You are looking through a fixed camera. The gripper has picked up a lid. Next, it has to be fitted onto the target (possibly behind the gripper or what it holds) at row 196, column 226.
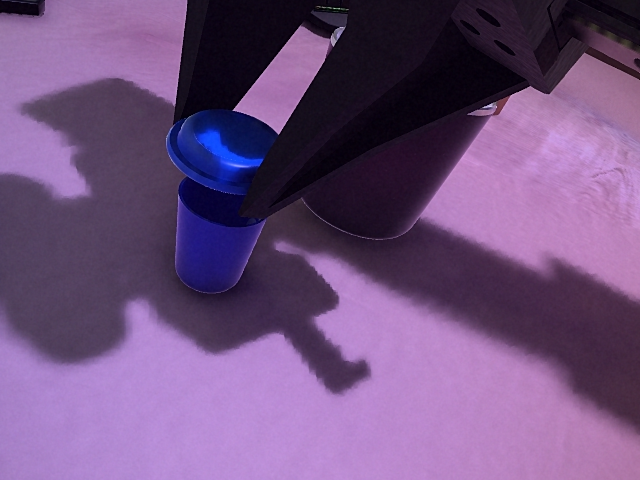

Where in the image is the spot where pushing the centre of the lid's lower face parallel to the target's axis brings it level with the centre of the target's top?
(220, 201)
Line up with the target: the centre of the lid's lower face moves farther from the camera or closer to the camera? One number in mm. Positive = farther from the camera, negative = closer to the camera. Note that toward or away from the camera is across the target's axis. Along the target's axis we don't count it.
+3.2
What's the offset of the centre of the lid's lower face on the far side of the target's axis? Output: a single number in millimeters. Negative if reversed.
-3.2
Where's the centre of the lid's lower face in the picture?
(231, 155)
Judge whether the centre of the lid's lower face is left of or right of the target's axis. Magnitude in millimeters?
Left, 1.3 mm
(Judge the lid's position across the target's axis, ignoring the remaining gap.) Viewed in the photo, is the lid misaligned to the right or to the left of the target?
Left
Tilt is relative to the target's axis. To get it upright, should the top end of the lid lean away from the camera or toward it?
away
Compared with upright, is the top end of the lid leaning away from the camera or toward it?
toward
